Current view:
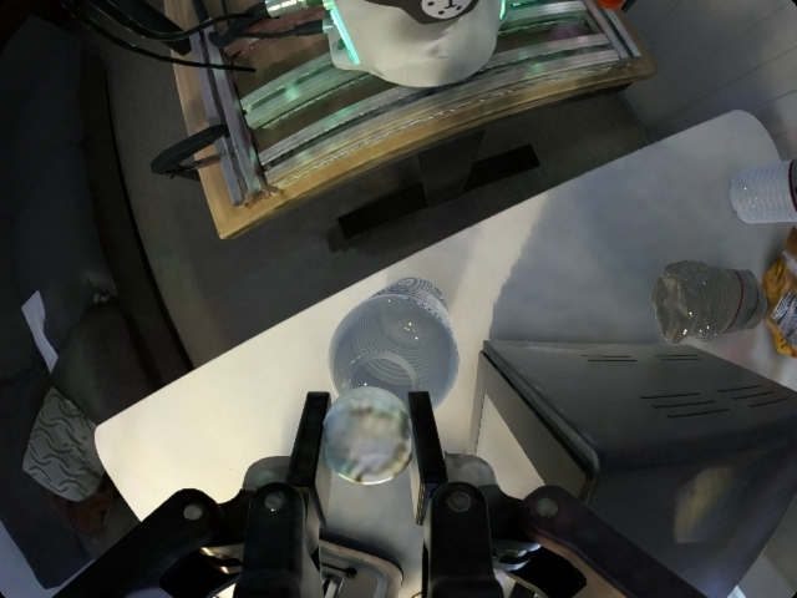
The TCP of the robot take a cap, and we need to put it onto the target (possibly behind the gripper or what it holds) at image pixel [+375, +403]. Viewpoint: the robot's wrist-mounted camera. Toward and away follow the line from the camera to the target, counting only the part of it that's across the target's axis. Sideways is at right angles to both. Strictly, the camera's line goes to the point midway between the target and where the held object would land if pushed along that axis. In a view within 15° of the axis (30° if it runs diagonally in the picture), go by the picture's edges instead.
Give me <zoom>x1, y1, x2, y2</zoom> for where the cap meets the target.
<zoom>300, 330, 450, 480</zoom>
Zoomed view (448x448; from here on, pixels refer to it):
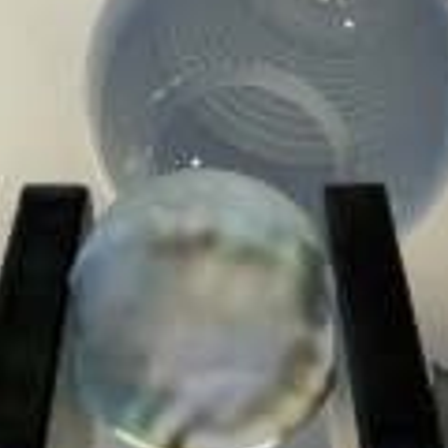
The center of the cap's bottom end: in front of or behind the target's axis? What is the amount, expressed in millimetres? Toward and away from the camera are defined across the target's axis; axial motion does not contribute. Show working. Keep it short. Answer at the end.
Leading end at (204, 292), target at (224, 219)
Gap along the axis ≈ 13.4 mm
Pushed straight on, it lands at (226, 237)
Its miss has a component of 16.1 px away from the viewer
Scale that way ≈ 7.53 px/mm
Offset = 16.1 / 7.53 = 2.1 mm
So: behind, 2.1 mm
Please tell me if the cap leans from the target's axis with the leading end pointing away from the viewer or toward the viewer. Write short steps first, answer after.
Leading end at (204, 292)
10 mm back along its center line: (202, 328)
If it were straight, that would be at (184, 341)
The difference has a component of 16.9 px toward the viewer
At about 8.48 px/mm, that's 16.9 / 8.48 = 2.0 mm
Its rear end leans asin(2.0 / 10) = 12° that way, so its leading end points away from the viewer
So: away
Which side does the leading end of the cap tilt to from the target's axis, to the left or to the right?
left
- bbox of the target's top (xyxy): [123, 123, 328, 308]
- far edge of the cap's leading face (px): (163, 398)
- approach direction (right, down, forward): [0.11, -0.13, 0.99]
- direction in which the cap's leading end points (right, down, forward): [-0.07, 0.02, 1.00]
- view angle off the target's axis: 27°
